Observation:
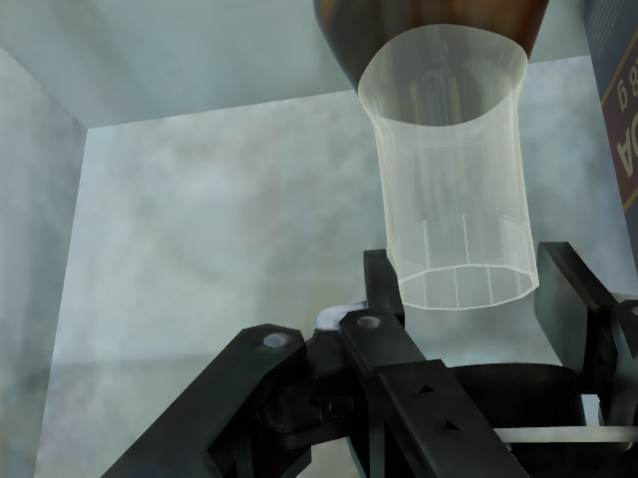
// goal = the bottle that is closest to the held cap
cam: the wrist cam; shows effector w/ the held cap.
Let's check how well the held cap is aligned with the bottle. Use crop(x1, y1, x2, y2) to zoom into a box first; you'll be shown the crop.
crop(328, 168, 638, 478)
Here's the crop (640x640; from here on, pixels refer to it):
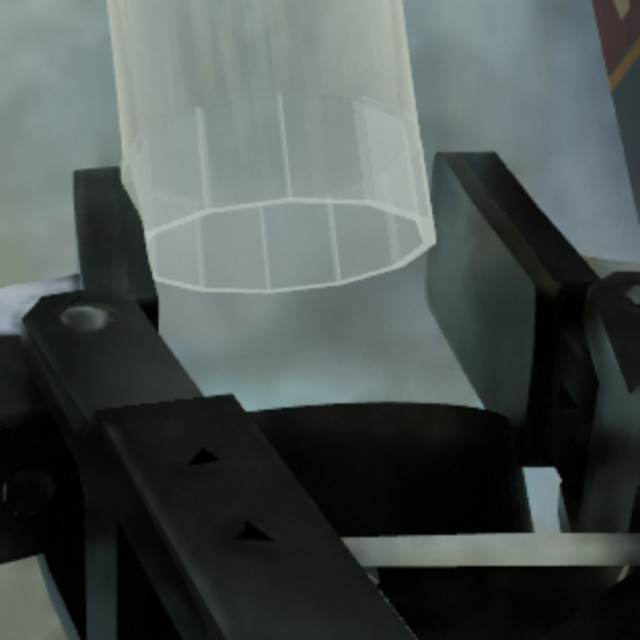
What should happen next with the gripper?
Move the held cap 2.6 mm to the left and 2.7 mm toward the viewer. Then guide it straight on.
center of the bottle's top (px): (278, 250)
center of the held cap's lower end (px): (320, 438)
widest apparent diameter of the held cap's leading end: 374 px
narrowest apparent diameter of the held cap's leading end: 61 px
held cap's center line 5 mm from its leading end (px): (325, 484)
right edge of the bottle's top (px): (436, 238)
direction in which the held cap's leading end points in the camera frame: [-0.02, -0.93, 0.38]
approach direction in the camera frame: [-0.01, -0.92, 0.38]
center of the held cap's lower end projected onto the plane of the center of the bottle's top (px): (301, 255)
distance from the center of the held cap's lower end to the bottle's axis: 3.7 mm
